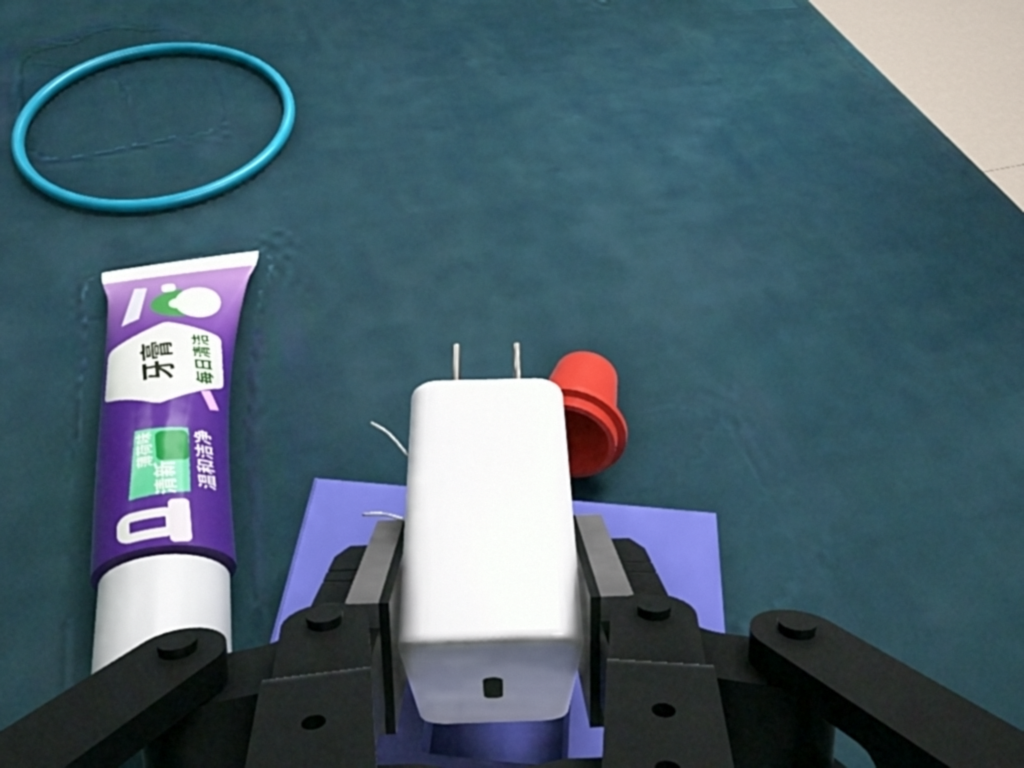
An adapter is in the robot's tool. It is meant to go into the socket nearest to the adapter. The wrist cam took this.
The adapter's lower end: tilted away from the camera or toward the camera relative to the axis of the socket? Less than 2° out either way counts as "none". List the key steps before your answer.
If it were straight, the adapter would be seen about 21° from end-on
It's seen about 21° from end-on
Its back end leans 21 - 21 = 0°
Answer: none
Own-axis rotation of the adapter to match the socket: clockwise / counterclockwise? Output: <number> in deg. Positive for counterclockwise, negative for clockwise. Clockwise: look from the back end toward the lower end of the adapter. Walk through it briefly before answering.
Across its lower end, its midline runs from (433, 604) to (551, 601)
Matched to the socket, that would run from (434, 598) to (551, 608)
So it's rolled about 7° counterclockwise
Answer: -7
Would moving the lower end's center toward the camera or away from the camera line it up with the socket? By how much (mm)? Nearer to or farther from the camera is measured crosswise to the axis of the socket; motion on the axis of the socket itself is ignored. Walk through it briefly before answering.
Lower end at (492, 603), socket at (504, 637)
Gap along the axis ≈ 11.0 mm
Pushed straight in, it lands at (492, 620)
Its miss has a component of 16.4 px away from the camera
Scale that way ≈ 4.27 px/mm
Offset = 16.4 / 4.27 = 3.8 mm
Answer: Toward, 3.8 mm
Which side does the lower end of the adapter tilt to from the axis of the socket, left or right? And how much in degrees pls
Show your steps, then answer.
Lower end at (492, 603)
30 mm back along its center line: (490, 543)
If it were straight, that would be at (492, 544)
The difference has a component of 2.4 px left
At about 5.23 px/mm, that's 2.4 / 5.23 = 0.5 mm
Its back end leans asin(0.5 / 30) = 1° that way, so its lower end points right
Answer: Right, 1°
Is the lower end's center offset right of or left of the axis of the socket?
Left
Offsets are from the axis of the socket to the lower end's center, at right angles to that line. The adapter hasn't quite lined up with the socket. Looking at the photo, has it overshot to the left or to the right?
It has overshot to the left.
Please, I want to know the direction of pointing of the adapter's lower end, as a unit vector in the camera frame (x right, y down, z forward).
[-0.01, 0.60, 0.80]
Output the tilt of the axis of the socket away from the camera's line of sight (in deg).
19°
